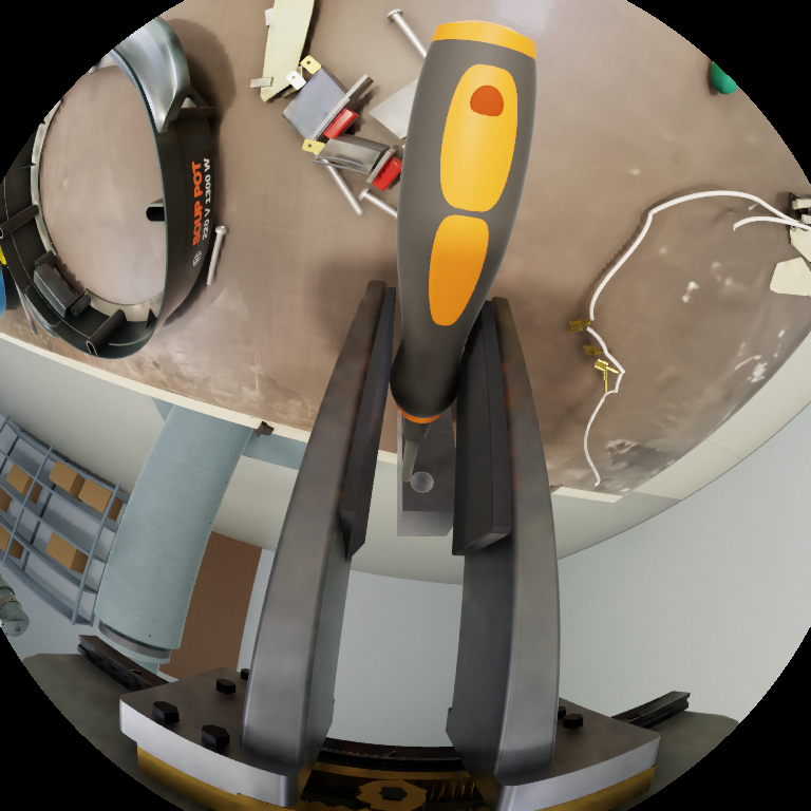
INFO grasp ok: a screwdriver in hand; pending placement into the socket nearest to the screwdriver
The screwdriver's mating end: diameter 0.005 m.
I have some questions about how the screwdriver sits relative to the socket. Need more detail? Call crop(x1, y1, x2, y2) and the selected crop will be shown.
crop(340, 430, 450, 540)
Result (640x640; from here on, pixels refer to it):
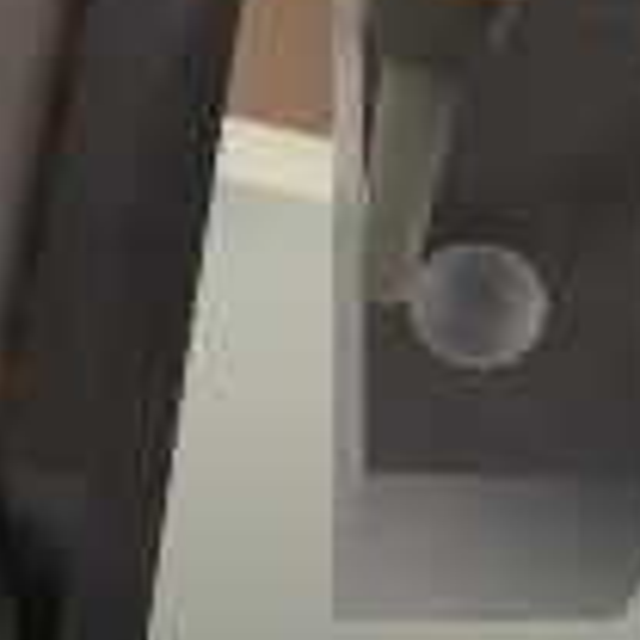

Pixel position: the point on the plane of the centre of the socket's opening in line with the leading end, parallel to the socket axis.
(376, 299)

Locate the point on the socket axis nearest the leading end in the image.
(478, 302)

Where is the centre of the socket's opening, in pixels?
(478, 303)

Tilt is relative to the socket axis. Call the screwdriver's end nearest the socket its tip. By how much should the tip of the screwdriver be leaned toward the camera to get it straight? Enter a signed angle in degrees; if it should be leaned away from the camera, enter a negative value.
5.1°

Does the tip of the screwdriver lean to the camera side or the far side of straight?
It leans to the far side, by 5.1°.

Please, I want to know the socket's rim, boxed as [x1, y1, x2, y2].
[414, 248, 540, 361]

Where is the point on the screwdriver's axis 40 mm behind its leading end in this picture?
(424, 64)

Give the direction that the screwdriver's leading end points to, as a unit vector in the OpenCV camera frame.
[-0.08, 0.57, 0.82]

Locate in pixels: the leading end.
(376, 298)

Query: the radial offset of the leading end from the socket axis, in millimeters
8 mm

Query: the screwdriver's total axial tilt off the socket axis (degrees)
5.1°
